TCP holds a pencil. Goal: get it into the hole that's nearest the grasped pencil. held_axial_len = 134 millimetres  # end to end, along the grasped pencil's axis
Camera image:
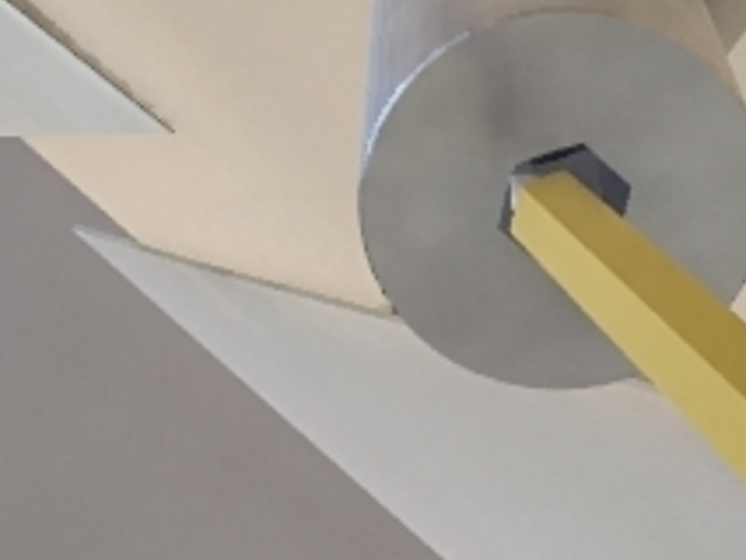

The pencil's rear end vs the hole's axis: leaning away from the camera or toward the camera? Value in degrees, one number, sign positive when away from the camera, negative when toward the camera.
-8
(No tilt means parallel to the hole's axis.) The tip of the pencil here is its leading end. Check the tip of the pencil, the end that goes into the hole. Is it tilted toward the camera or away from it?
Away from it
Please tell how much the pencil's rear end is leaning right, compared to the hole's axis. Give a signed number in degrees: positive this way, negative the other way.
11
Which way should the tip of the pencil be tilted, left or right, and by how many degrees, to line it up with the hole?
Right, 11 degrees
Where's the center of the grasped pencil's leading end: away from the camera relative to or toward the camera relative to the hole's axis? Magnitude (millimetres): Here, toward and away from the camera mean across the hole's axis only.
Toward, 4.5 mm
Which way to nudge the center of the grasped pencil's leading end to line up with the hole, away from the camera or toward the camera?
Away
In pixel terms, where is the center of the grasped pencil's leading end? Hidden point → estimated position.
[514, 178]
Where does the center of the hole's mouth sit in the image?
[564, 207]
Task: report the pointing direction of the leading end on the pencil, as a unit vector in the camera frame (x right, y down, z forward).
[-0.22, -0.22, 0.95]
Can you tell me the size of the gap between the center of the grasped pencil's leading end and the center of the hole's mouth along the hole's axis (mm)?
2.8 mm
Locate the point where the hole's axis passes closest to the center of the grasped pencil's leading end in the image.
[566, 218]
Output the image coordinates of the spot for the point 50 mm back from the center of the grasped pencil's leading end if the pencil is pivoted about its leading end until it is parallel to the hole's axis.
[541, 430]
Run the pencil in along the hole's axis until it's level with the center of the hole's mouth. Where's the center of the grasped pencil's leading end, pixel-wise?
[513, 167]
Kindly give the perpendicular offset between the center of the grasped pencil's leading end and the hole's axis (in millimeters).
6.1 mm
